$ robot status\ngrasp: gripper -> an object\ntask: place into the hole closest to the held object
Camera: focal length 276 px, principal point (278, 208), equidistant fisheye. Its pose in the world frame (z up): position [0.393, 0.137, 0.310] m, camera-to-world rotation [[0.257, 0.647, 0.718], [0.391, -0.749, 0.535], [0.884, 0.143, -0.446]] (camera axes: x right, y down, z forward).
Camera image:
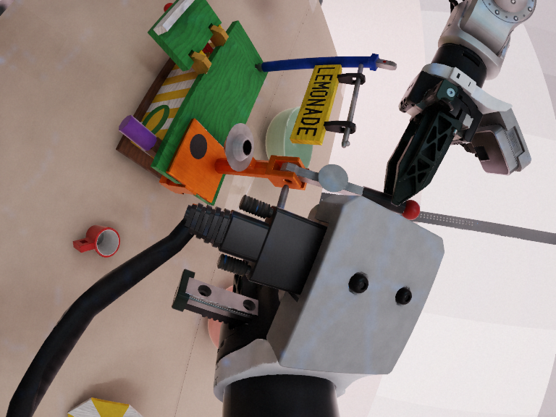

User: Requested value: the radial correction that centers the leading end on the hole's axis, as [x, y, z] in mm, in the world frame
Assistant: [0.0, 0.0, 0.2]
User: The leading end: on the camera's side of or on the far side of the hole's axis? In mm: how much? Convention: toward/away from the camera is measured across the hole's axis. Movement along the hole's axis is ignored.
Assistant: Hard to tell from this view: probably between 2.0 mm to the camera's side and 8.0 mm to the far side. I'd look again from closer, or from another side.
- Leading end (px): (286, 185)
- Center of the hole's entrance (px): (288, 181)
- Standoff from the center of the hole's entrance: 3.7 mm
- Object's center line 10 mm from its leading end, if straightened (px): (282, 196)
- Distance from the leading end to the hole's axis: 0.2 mm
